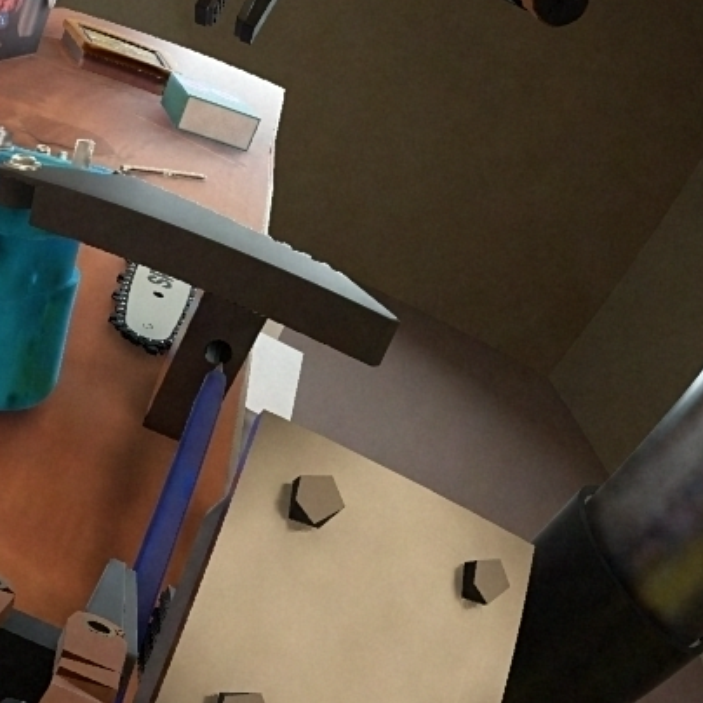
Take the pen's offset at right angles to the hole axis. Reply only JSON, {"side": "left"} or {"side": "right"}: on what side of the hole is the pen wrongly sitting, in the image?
{"side": "right"}

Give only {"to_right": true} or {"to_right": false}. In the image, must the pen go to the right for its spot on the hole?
{"to_right": false}

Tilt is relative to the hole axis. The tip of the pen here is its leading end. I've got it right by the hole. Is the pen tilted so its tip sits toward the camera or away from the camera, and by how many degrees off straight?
Tip toward the camera, 11.9°

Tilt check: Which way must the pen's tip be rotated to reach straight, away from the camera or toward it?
The tip must be rotated 11.9° away from the camera.

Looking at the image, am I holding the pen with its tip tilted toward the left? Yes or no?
No
